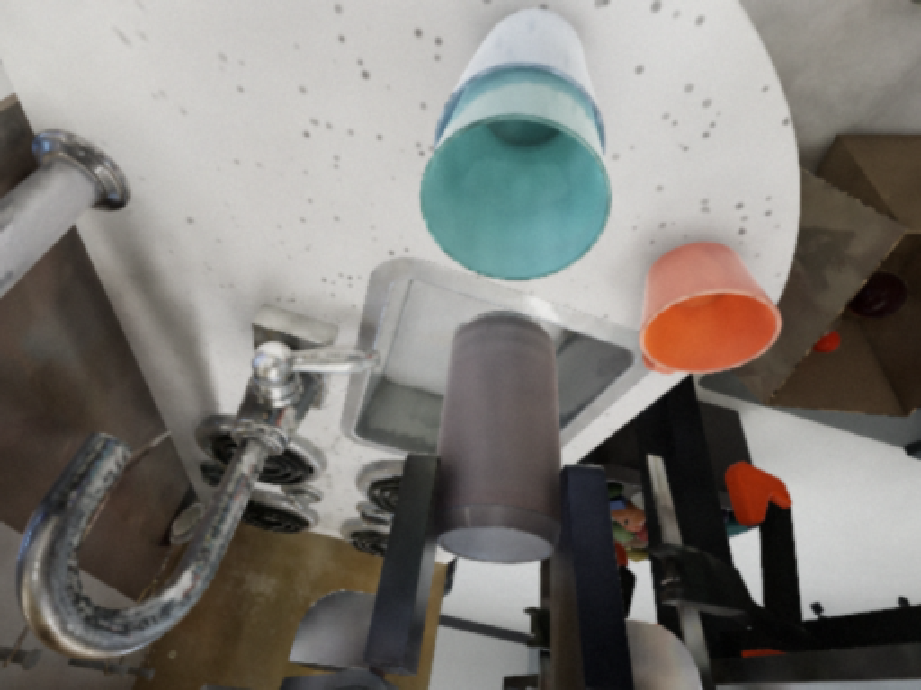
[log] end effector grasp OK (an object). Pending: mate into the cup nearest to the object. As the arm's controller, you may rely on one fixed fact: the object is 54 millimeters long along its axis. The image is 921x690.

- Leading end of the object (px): x=502, y=340
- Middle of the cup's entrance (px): x=512, y=209
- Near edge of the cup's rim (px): x=523, y=119
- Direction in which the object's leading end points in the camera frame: [0.08, -0.77, 0.63]
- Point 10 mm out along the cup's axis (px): x=509, y=233
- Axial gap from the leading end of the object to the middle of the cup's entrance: 21 mm
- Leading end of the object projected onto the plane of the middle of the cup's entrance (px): x=508, y=288

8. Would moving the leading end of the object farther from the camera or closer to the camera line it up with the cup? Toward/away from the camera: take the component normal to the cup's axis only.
Closer

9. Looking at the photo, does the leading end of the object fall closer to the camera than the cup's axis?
No

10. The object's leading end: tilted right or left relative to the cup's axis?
Left

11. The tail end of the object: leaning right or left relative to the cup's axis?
Right
